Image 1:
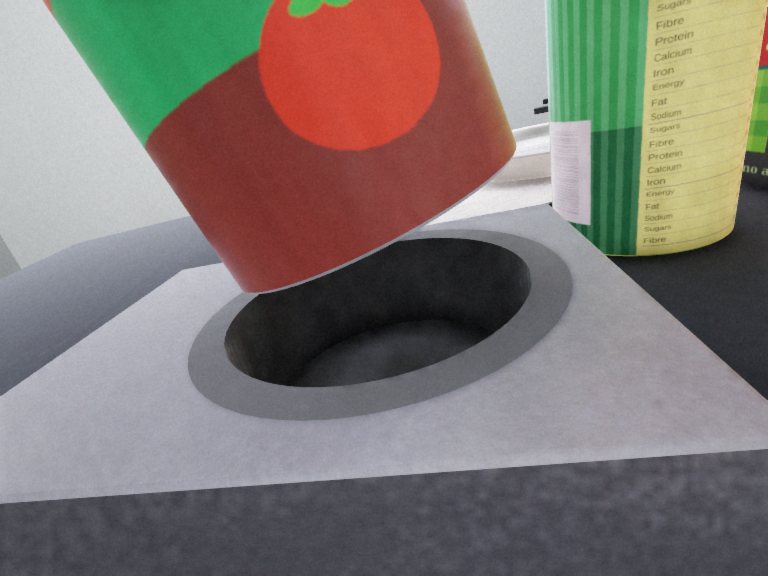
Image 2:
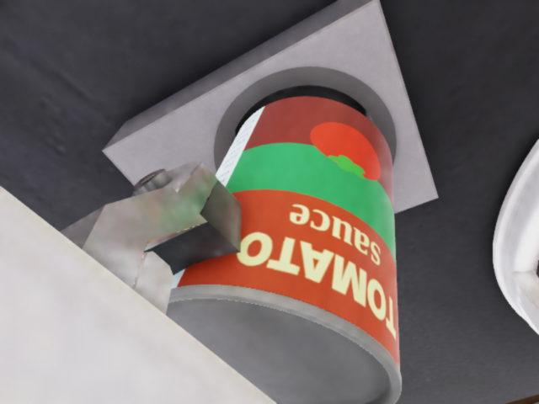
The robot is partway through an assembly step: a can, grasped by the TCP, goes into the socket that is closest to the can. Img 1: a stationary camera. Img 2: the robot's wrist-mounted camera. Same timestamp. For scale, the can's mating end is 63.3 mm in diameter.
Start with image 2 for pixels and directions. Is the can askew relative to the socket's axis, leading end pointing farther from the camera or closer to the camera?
closer

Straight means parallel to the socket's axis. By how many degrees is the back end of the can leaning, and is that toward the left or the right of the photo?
14°, toward the left.

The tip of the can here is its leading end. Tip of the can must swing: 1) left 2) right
1

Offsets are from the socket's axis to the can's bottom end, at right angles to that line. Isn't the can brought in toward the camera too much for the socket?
Yes

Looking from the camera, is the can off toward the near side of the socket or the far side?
Near side

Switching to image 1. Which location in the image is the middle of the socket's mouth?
(374, 290)

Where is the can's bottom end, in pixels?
(372, 212)

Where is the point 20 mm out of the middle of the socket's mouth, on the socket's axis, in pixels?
(352, 204)

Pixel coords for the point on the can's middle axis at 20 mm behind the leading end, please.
(326, 123)

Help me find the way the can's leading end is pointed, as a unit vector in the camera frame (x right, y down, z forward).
[0.45, 0.83, 0.34]

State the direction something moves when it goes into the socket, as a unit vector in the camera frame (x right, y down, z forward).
[0.21, 0.89, 0.39]

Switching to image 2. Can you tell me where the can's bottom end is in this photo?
(309, 169)

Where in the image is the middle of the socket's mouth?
(304, 159)

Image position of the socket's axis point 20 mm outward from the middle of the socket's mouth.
(307, 184)

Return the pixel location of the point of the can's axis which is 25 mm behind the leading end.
(298, 212)

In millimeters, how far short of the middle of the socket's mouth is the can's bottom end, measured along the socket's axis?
16.6 mm

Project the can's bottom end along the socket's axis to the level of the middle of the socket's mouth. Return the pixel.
(306, 149)

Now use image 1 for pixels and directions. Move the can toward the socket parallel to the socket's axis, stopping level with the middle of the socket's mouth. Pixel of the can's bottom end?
(388, 281)

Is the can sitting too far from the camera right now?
Yes

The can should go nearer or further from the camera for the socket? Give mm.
Nearer, 3.6 mm.
